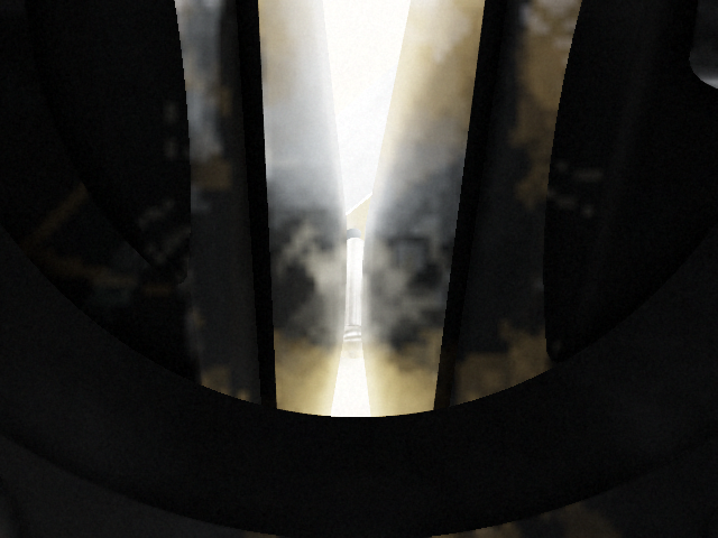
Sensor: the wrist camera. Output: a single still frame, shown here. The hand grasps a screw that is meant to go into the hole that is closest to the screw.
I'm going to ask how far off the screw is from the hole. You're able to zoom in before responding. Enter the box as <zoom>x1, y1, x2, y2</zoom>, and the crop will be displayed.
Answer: <zoom>280, 170, 460, 350</zoom>
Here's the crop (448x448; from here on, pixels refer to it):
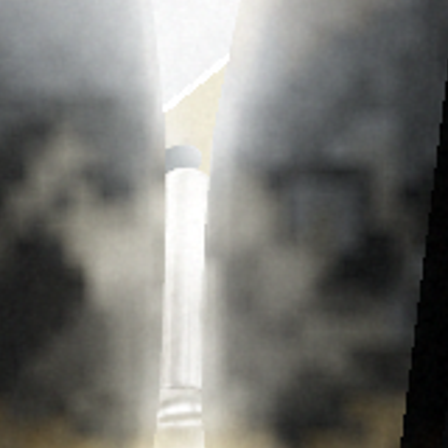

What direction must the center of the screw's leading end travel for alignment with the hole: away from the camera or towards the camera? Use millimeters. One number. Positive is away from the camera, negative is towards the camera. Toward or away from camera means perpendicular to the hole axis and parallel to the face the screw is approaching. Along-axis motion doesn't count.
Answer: 0

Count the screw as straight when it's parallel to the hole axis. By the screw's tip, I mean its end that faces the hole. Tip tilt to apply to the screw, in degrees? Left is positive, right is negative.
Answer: +25°

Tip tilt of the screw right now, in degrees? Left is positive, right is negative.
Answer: -25°

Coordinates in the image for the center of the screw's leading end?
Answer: (186, 181)

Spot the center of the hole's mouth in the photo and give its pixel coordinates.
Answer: (170, 169)

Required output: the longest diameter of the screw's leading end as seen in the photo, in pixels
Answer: 54 px

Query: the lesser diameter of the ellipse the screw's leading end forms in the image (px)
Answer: 34 px

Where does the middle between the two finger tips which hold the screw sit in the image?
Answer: (180, 272)

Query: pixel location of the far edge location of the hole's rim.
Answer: (180, 186)

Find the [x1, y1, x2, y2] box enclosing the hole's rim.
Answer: [138, 144, 201, 193]

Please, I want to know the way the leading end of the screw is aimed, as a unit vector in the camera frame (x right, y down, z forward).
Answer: [0.02, -0.82, 0.57]

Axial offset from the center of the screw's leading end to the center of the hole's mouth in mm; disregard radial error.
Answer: 2 mm

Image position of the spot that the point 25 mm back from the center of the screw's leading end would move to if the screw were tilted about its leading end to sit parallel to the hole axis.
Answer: (309, 385)

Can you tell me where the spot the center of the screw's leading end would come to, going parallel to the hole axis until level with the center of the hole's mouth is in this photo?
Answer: (177, 167)

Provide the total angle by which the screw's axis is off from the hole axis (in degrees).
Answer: 27°
